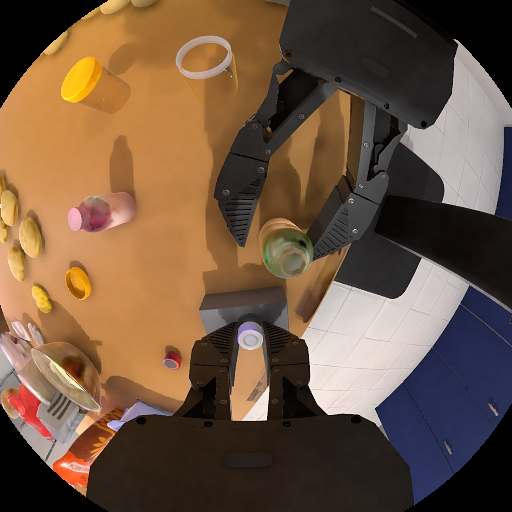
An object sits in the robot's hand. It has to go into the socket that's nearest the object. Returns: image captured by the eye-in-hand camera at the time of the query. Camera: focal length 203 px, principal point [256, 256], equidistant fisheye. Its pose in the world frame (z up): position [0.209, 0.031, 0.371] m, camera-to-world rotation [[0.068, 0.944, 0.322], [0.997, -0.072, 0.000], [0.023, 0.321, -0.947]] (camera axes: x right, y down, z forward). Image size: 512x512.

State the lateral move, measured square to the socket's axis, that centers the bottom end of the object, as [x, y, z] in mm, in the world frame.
[-5.9, 0.1, 0.0]

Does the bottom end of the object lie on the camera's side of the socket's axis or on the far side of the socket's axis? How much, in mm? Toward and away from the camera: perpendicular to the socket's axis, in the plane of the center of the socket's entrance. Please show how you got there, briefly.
Leading end at [250, 331], socket at [249, 323]
Gap along the axis ≈ 5.0 mm
Pushed straight in, it lands at [250, 328]
Its miss has a component of 4.7 px away from the camera
Scale that way ≈ 0.8 px/mm
Offset = 4.7 / 0.8 = 5.9 mm
Final answer: far side, 5.9 mm

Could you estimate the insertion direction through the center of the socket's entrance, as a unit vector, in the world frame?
[0.00, 0.00, -1.00]

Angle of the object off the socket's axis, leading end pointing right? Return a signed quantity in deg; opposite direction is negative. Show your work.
Leading end at [250, 331]
10 mm back along its center line: [250, 337]
If it were straight, that would be at [250, 338]
The difference has a component of 0.1 px right
At about 1.1 px/mm, that's 0.1 / 1.1 = 0.1 mm
Its rear end leans asin(0.1 / 10) = 1° that way, so its leading end points left
Final answer: -1

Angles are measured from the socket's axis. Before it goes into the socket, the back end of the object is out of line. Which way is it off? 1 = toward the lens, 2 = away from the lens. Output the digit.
1

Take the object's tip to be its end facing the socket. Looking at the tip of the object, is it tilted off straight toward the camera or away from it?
Away

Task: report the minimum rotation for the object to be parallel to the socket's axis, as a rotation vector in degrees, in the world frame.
[1, 8, 0]

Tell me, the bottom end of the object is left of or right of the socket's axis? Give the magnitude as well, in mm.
right, 0.4 mm
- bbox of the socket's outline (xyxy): [237, 313, 262, 332]
